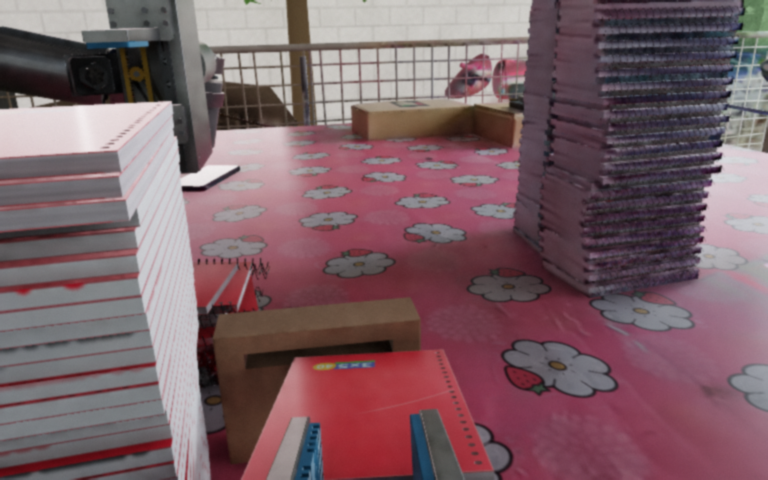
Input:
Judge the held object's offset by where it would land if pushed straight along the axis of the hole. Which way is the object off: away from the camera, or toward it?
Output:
toward
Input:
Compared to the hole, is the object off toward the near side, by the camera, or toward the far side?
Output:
Toward the near side, 2.9 mm.
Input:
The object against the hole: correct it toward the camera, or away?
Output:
away
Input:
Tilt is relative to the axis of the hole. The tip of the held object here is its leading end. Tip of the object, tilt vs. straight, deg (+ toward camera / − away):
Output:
-14°
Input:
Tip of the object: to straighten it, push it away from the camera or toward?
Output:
Toward
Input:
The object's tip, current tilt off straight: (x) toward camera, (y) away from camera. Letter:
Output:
y
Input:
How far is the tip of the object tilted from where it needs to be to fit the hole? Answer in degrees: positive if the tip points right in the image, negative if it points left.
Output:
+6°
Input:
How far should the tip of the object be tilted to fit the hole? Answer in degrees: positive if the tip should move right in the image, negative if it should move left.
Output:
-6°
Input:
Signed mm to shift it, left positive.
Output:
26.4 mm
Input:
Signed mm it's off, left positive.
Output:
-26.4 mm
